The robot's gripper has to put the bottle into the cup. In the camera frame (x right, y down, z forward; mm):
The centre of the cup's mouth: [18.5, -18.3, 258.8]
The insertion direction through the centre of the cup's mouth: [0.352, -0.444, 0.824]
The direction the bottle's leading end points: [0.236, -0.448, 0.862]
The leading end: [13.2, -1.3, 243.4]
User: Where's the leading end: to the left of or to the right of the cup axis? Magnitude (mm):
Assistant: 3 mm right
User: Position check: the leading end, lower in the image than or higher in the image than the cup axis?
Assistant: lower
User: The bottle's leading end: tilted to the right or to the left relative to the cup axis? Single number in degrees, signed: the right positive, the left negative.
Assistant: -7
